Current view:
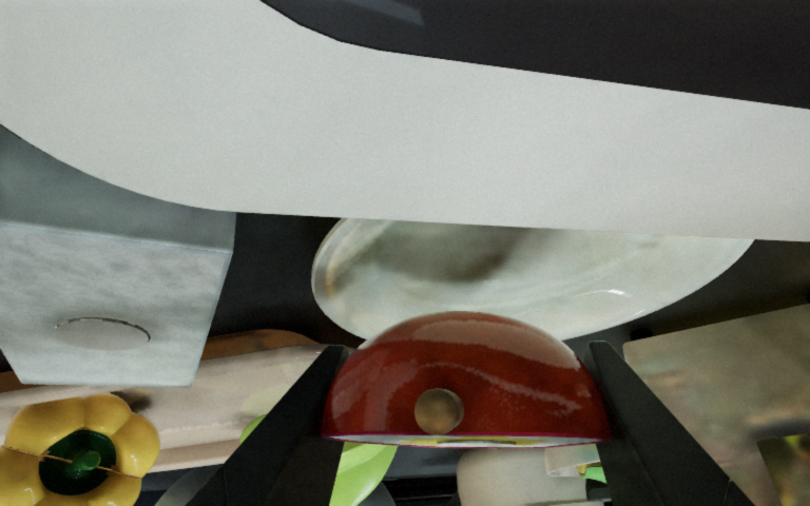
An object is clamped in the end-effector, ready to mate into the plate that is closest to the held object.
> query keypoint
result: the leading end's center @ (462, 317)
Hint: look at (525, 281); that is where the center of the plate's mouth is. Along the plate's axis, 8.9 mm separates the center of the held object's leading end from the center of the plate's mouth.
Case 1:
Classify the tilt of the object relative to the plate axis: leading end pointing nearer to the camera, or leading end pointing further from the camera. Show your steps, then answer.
Leading end at (462, 317)
20 mm back along its center line: (465, 411)
If it were straight, that would be at (477, 409)
The difference has a component of 1.9 px further from the camera
At about 1.13 px/mm, that's 1.9 / 1.13 = 1.7 mm
Its back end leans asin(1.7 / 20) = 5° that way, so its leading end points nearer to the camera
Answer: Nearer
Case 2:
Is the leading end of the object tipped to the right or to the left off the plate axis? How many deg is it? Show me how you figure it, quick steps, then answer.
Leading end at (462, 317)
20 mm back along its center line: (465, 411)
If it were straight, that would be at (477, 409)
The difference has a component of 12.9 px to the left
At about 4.89 px/mm, that's 12.9 / 4.89 = 2.6 mm
Its back end leans asin(2.6 / 20) = 7° that way, so its leading end points to the right
Answer: 7 deg right
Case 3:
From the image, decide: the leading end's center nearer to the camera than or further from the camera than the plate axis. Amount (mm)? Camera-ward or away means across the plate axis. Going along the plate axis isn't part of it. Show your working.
Leading end at (462, 317), plate at (525, 281)
Gap along the axis ≈ 8.9 mm
Pushed straight in, it lands at (456, 282)
Its miss has a component of 12.0 px nearer to the camera
Scale that way ≈ 1.81 px/mm
Offset = 12.0 / 1.81 = 6.6 mm
Answer: 6.6 mm nearer
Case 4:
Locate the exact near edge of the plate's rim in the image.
(517, 155)
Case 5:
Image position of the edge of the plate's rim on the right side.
(738, 242)
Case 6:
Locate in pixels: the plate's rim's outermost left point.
(336, 316)
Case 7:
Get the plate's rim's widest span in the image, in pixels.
428
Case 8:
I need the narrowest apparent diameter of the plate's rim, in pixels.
184
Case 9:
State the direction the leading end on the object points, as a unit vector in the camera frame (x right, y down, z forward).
[0.02, -0.92, 0.40]
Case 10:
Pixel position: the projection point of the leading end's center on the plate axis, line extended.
(533, 316)
